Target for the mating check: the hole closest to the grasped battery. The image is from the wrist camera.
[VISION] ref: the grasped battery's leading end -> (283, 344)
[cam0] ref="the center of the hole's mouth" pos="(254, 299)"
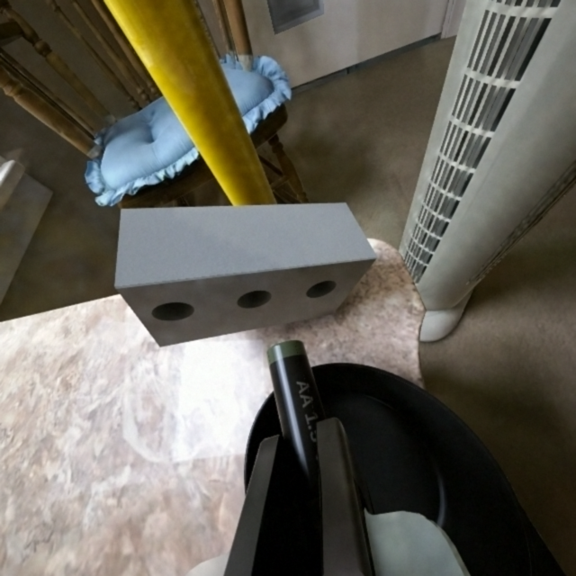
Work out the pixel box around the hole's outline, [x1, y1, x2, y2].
[237, 290, 271, 308]

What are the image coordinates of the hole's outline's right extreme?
(271, 295)

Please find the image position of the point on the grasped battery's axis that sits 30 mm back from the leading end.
(307, 438)

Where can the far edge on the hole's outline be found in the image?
(256, 307)

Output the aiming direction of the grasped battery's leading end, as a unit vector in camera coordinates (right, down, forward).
[-0.25, -0.83, 0.50]

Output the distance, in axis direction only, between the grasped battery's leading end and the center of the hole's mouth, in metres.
0.0248 m

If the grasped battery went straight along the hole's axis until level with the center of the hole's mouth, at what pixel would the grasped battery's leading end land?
(268, 288)

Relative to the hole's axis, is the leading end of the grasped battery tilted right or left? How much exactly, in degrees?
right, 1°

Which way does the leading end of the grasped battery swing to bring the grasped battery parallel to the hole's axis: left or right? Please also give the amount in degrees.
left, 1°

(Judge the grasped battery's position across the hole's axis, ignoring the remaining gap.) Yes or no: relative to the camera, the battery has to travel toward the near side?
No

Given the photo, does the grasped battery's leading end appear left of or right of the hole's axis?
right

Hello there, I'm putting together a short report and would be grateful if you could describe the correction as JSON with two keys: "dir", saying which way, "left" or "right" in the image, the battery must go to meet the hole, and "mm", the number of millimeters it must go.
{"dir": "left", "mm": 6.8}

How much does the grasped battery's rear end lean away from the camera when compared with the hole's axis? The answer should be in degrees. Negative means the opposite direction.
-2

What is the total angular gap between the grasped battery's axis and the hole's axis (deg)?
2°
